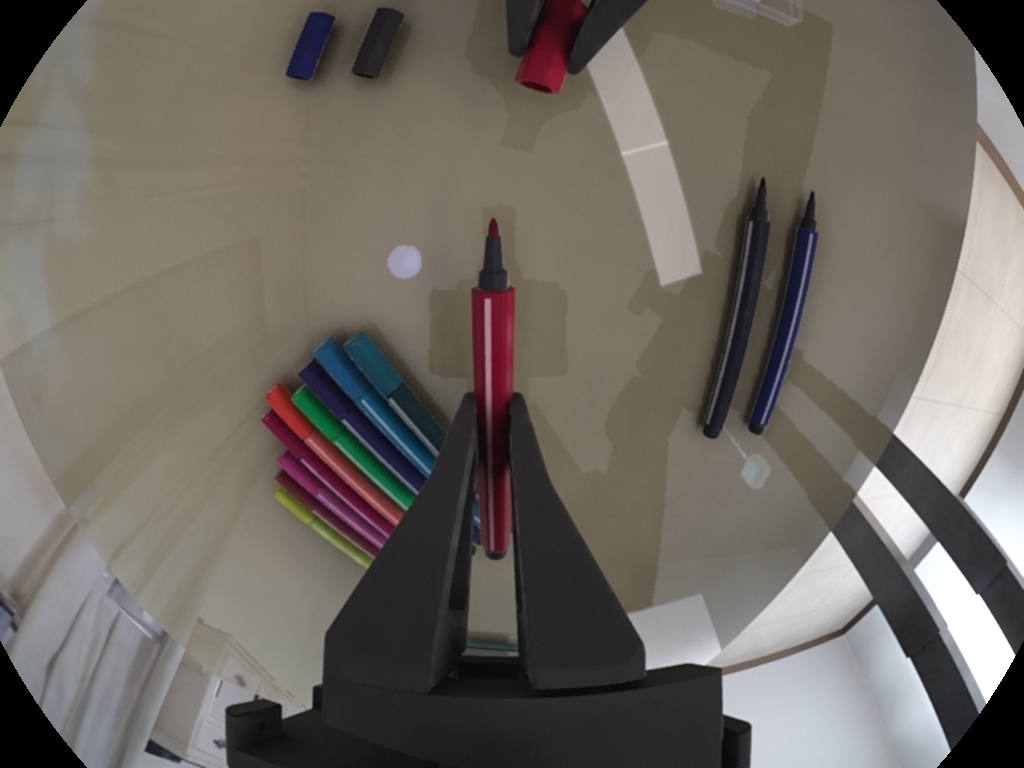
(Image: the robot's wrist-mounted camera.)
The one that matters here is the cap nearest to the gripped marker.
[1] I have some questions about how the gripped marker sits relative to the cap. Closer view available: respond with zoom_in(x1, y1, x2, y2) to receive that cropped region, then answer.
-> zoom_in(330, 10, 720, 400)
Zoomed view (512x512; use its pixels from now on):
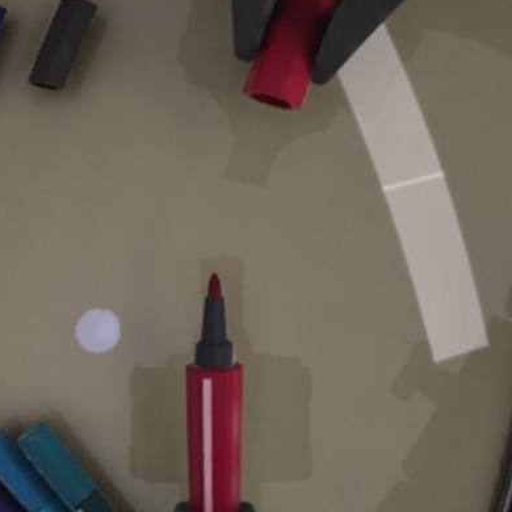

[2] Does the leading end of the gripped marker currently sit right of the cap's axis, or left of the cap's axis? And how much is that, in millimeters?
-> 0 mm

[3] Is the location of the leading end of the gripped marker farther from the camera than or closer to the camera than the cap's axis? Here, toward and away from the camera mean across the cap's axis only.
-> Closer

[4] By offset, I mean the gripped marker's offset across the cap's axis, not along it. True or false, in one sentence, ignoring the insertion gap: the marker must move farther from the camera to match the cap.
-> True, it must move farther from the camera.

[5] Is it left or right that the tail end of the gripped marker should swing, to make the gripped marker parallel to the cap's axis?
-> Left

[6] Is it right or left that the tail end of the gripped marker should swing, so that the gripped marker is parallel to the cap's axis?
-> Left
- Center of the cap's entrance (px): (271, 100)
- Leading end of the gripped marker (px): (214, 272)
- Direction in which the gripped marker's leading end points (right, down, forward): [0.02, -0.88, -0.48]
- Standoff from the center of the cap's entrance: 35 mm
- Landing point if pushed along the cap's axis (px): (274, 92)
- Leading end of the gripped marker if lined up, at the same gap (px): (214, 268)
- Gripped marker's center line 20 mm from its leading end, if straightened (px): (184, 372)
